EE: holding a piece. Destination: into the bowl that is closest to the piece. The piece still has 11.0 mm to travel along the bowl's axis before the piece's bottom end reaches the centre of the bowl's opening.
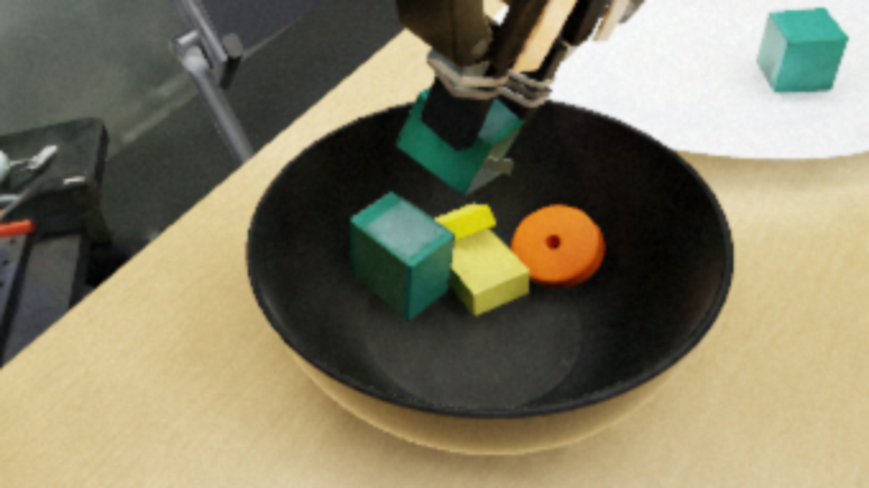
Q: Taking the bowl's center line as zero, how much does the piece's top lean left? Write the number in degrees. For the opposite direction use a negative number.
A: -24
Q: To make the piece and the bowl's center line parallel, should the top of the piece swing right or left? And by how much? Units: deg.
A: 24 degrees left
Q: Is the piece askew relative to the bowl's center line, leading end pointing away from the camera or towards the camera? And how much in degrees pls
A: 5 degrees away
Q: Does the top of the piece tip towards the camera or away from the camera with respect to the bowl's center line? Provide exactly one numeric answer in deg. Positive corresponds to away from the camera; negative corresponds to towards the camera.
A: -5
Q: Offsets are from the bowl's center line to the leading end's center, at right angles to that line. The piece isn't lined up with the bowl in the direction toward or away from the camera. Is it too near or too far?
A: Too far
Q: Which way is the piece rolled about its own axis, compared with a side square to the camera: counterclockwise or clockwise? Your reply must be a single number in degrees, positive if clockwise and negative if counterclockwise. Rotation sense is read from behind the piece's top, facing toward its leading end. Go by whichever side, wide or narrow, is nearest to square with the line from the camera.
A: 16
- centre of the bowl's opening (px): (461, 217)
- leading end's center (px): (445, 158)
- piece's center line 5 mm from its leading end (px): (450, 149)
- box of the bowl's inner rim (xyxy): [252, 97, 722, 405]
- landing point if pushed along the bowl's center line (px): (447, 179)
